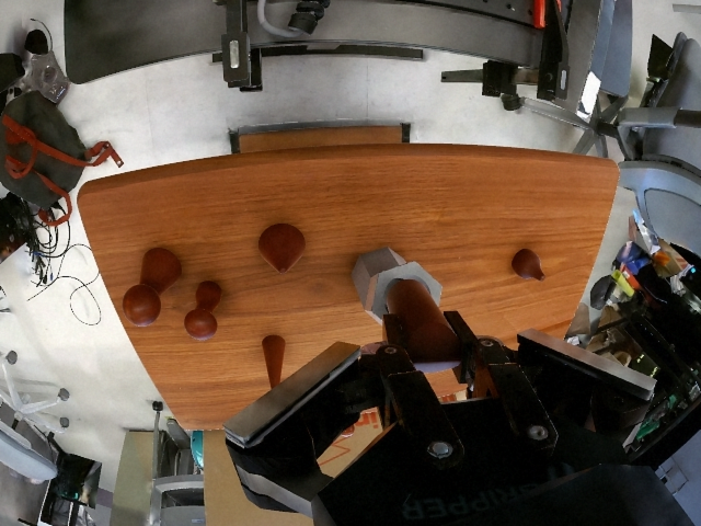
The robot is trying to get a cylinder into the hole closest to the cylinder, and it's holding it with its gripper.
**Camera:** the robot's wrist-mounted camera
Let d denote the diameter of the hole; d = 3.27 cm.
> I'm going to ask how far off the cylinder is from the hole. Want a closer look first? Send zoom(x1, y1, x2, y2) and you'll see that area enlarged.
zoom(310, 220, 500, 410)
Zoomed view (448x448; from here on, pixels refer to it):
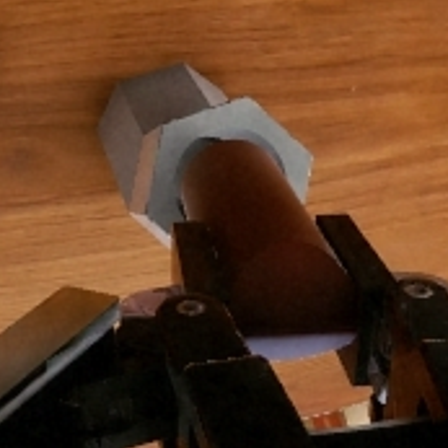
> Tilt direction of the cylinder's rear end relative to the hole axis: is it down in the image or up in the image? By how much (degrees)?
Down, 21.5°
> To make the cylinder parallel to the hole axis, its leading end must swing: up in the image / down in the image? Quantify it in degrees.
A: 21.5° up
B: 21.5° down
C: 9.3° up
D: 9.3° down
B
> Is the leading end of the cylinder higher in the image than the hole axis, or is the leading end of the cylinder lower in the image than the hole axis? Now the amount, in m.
Lower, 0.0008 m
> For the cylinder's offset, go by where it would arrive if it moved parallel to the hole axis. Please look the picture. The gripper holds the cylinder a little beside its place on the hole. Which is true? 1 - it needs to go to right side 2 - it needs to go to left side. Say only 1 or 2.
1
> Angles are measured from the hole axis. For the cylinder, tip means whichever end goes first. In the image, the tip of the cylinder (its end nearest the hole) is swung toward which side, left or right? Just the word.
right
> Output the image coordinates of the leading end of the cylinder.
(231, 187)
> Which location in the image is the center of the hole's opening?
(231, 185)
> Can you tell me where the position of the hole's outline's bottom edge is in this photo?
(231, 243)
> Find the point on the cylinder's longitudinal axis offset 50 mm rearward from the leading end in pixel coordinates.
(268, 272)
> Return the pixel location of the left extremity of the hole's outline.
(173, 185)
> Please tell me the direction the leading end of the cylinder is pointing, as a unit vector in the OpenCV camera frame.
[0.01, -0.25, 0.97]
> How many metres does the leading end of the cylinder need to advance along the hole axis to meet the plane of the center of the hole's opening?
Unclear from nearly end-on: probably 0.0000 to 0.0180 m. A look from the side would settle it.
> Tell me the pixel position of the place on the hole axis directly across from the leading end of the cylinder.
(241, 184)
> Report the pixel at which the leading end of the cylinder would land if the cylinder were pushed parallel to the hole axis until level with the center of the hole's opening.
(221, 188)
